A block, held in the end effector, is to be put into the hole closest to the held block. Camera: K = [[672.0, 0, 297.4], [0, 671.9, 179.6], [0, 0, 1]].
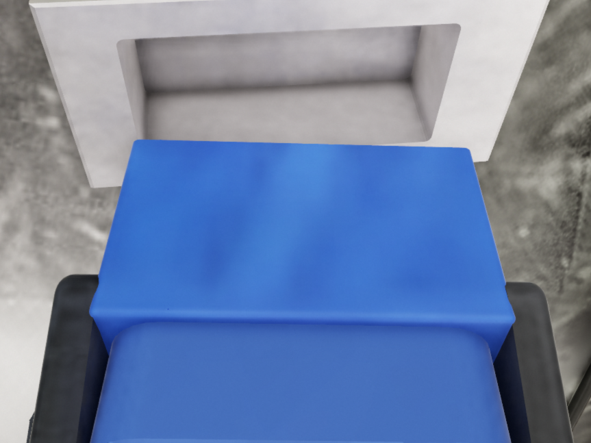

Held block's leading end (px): (299, 200)
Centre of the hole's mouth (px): (291, 96)
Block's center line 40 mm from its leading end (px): (300, 383)
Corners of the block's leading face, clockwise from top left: (131, 138), (471, 146), (440, 253), (151, 247)
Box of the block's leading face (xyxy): [131, 138, 471, 253]
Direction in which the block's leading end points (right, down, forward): [0.00, -0.70, 0.71]
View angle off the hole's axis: 44.4 degrees
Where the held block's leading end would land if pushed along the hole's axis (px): (290, 133)

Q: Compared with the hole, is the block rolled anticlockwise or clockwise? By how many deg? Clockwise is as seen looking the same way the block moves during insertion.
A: Clockwise, 0.7 degrees

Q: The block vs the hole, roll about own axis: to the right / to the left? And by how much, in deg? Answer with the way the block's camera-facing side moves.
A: Right, 0.7 degrees

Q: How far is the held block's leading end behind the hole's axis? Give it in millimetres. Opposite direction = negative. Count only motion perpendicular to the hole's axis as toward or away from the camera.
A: 10.9

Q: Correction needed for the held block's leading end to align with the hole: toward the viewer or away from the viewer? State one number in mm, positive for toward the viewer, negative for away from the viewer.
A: 10.9

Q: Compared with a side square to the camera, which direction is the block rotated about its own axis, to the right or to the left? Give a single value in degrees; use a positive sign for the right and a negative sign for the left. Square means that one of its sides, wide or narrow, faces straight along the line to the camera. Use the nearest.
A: 2.5

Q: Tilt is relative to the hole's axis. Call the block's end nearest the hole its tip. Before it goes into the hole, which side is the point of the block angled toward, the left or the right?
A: It's angled toward the right.

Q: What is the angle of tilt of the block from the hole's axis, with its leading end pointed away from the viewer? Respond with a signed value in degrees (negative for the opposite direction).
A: 7.1
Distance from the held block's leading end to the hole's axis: 11.0 mm
